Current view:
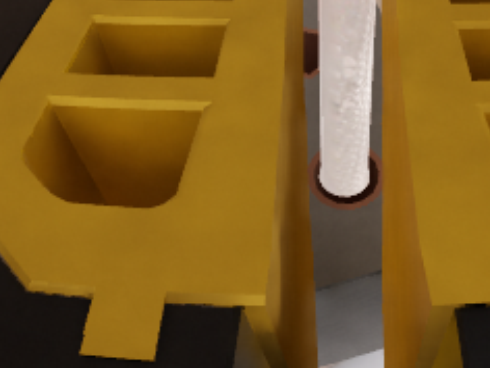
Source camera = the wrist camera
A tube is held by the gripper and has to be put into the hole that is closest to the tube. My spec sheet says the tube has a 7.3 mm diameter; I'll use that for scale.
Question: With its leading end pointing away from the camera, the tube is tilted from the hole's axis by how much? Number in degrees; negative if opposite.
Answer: -10

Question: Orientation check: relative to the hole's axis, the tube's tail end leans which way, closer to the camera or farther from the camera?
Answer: farther

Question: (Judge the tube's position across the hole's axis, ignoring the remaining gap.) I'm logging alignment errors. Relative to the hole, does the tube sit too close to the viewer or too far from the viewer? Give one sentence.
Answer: It sits too close to the viewer.

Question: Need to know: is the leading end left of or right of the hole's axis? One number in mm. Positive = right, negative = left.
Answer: -0.3

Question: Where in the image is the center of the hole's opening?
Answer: (346, 175)

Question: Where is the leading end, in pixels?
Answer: (344, 176)

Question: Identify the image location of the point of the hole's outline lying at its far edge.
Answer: (345, 146)

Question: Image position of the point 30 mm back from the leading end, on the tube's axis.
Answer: (347, 29)

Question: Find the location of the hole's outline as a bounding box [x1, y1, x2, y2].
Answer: [313, 147, 379, 203]

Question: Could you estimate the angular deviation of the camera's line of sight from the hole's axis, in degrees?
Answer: 27°

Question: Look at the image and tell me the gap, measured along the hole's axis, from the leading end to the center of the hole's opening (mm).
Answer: 14.6 mm

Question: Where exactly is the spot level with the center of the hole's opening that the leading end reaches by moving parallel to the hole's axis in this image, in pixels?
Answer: (345, 216)
